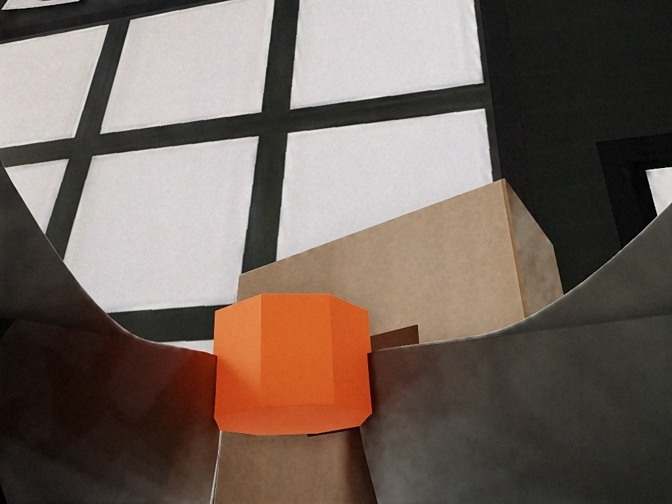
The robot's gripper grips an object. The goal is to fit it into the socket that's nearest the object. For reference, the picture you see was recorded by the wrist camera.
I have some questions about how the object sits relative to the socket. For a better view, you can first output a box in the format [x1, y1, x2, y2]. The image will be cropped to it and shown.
[250, 220, 530, 500]
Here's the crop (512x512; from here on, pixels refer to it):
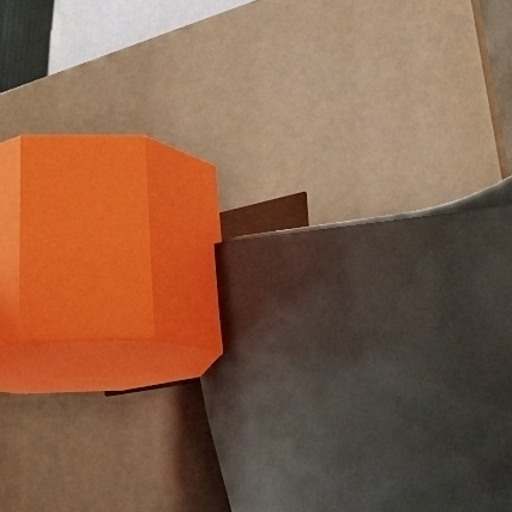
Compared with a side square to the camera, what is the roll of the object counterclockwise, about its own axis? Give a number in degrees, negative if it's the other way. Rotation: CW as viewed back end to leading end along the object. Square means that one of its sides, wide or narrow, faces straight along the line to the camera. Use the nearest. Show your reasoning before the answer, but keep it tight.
Across its leading end, its midline runs from (156, 212) to (165, 383)
Square to the camera, that would run from (181, 211) to (140, 381)
So it's rolled about 21° counterclockwise
So: +21
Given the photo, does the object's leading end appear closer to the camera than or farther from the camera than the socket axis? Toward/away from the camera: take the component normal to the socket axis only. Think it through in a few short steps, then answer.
Leading end at (161, 294), socket at (203, 295)
Gap along the axis ≈ 10.5 mm
Pushed straight in, it lands at (210, 317)
Its miss has a component of 14.2 px closer to the camera
Scale that way ≈ 6.54 px/mm
Offset = 14.2 / 6.54 = 2.2 mm
So: Closer
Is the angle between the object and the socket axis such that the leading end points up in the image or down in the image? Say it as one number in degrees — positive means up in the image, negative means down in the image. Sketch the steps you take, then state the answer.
Leading end at (161, 294)
20 mm back along its center line: (41, 264)
If it were straight, that would be at (49, 244)
The difference has a component of 21.5 px down in the image
At about 9.98 px/mm, that's 21.5 / 9.98 = 2.2 mm
Its back end leans asin(2.2 / 20) = 6° that way, so its leading end points up in the image
So: +6
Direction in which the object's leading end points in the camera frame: [0.61, 0.32, 0.72]
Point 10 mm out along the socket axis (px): (157, 273)
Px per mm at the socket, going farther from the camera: 6.5
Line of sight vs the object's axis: 39°
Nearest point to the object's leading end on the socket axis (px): (155, 272)
